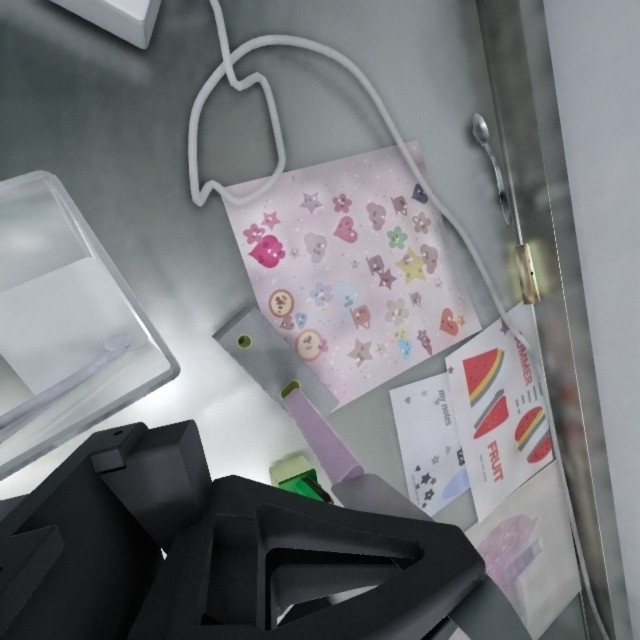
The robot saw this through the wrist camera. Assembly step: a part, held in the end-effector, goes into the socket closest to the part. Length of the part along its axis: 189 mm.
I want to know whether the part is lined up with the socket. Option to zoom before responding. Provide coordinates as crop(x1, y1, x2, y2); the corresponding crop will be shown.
crop(250, 340, 350, 440)
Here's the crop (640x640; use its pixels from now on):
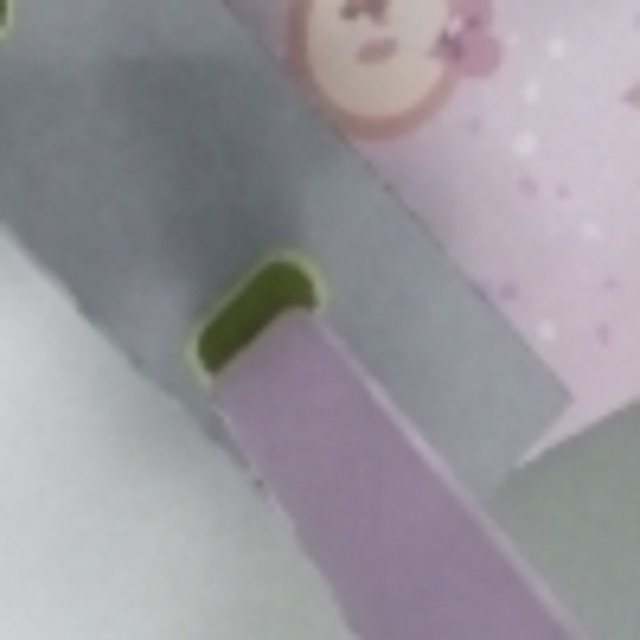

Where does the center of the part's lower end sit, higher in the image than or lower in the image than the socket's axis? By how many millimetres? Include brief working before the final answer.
Leading end at (266, 357), socket at (258, 323)
Gap along the axis ≈ 4.9 mm
Pushed straight in, it lands at (252, 347)
Its miss has a component of 23.0 px toward the bottom of the picture
Scale that way ≈ 8.63 px/mm
Offset = 23.0 / 8.63 = 2.7 mm
So: lower, 2.7 mm

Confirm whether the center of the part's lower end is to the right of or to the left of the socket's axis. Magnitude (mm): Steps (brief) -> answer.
Leading end at (266, 357), socket at (258, 323)
Gap along the axis ≈ 4.9 mm
Pushed straight in, it lands at (252, 347)
Its miss has a component of 6.3 px to the left
Scale that way ≈ 8.3 px/mm
Offset = 6.3 / 8.3 = 0.8 mm
So: left, 0.8 mm

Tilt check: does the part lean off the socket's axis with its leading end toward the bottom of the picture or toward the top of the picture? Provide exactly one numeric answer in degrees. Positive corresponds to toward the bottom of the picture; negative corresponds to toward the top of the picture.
-4

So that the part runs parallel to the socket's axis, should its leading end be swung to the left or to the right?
left

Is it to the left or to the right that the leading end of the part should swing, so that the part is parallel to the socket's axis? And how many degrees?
left, 7°
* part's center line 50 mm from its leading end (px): (394, 539)
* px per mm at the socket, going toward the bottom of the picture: 8.6
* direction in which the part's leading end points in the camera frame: [-0.31, -0.11, 0.94]
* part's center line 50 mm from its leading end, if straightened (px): (456, 494)
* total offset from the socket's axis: 2.8 mm
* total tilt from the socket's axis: 8°
